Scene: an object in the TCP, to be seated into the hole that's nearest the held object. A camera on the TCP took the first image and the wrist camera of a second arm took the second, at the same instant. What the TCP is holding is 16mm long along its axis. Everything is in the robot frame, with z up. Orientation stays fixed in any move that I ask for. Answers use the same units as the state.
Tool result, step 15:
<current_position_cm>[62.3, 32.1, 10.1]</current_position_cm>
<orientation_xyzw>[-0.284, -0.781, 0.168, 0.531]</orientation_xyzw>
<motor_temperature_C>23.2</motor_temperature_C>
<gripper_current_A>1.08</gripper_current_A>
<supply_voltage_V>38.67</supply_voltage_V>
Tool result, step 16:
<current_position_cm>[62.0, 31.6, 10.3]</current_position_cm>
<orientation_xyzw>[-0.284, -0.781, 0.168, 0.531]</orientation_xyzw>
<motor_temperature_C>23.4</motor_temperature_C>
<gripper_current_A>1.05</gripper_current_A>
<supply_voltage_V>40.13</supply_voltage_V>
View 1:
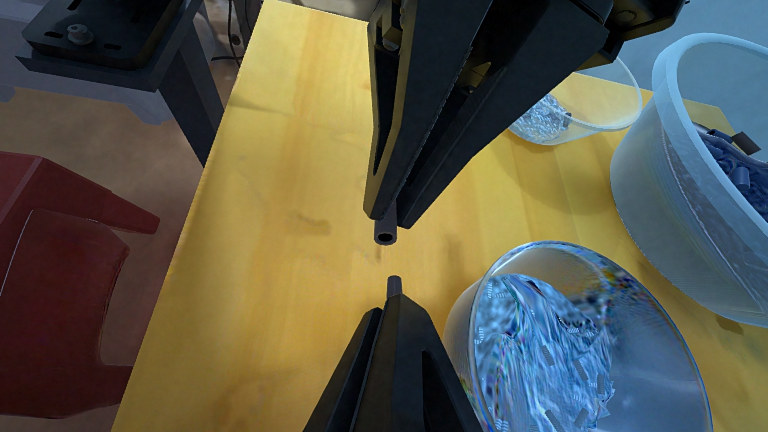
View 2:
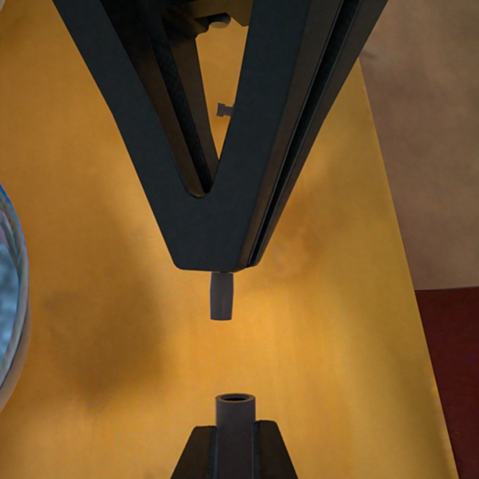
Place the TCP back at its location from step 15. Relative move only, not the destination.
[0.3, 0.5, -0.2]
